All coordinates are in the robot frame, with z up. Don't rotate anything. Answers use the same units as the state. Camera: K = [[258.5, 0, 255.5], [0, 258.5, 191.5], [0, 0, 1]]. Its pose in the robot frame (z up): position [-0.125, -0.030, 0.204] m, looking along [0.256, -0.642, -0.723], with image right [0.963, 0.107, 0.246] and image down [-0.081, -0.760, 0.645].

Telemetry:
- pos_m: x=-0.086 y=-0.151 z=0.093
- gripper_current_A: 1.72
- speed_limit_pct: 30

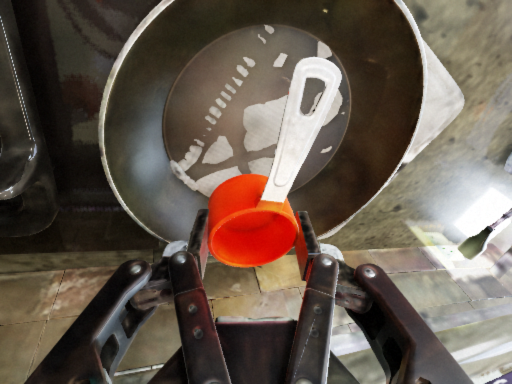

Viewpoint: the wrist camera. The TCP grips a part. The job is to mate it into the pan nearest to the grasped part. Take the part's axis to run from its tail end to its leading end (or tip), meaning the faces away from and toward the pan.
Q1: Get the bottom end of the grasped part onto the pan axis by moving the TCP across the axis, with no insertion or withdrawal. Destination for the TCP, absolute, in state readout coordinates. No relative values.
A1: x=-0.066 y=-0.125 z=0.093

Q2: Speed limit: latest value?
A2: 30%
